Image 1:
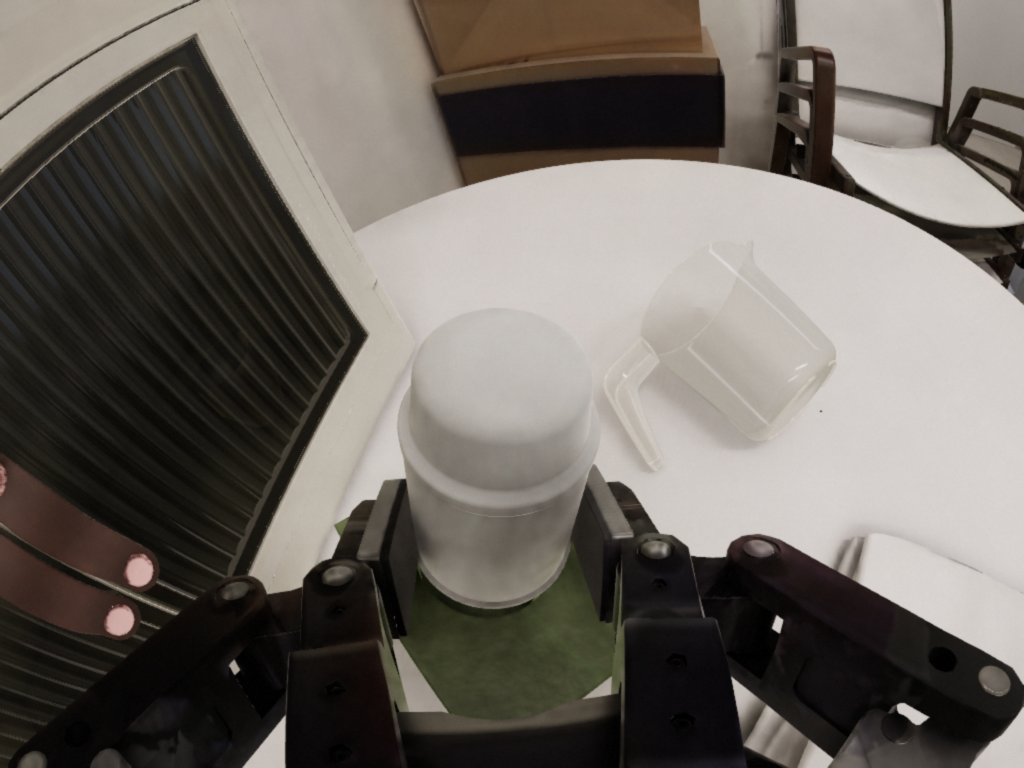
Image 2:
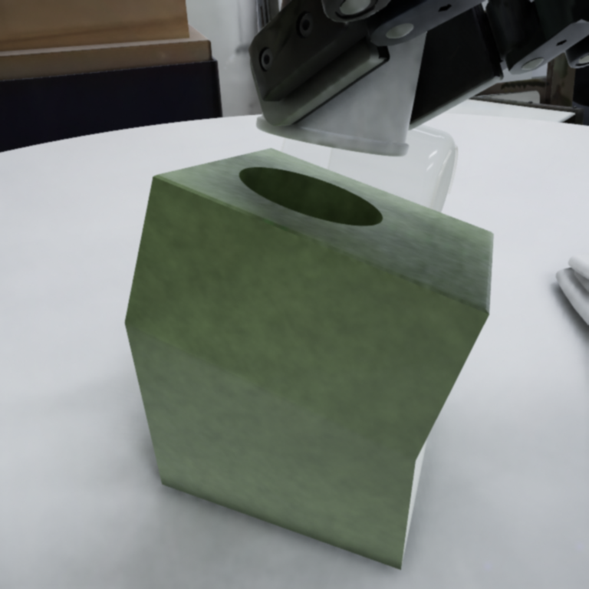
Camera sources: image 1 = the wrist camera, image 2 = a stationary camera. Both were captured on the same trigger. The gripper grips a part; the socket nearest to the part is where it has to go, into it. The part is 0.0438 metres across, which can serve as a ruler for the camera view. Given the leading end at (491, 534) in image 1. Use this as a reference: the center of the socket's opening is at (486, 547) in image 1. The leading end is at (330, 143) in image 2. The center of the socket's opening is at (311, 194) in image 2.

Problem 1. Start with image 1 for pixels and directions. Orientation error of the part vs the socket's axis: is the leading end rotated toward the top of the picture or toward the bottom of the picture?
down
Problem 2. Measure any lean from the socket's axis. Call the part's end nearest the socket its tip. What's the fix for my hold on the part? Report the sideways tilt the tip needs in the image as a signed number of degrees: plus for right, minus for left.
-2°
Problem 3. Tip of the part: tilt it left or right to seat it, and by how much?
Left by 2°
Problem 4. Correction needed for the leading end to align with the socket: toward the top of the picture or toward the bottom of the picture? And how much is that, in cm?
0.0 cm
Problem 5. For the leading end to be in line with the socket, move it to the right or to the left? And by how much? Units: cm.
left, 0.1 cm
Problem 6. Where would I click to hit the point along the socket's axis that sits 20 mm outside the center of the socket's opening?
(490, 529)
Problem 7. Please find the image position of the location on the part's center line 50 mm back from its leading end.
(501, 430)
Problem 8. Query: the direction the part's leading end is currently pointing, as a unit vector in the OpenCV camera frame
[-0.08, 0.66, 0.75]
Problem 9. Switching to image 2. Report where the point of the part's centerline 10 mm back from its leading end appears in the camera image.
(338, 107)
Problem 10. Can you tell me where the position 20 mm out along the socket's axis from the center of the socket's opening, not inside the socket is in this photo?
(332, 128)
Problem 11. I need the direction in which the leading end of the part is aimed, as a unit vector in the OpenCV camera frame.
[-0.19, 0.92, 0.33]
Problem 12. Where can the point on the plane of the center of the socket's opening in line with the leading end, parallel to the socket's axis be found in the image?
(313, 195)
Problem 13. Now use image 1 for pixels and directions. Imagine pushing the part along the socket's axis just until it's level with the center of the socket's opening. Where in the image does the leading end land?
(487, 548)
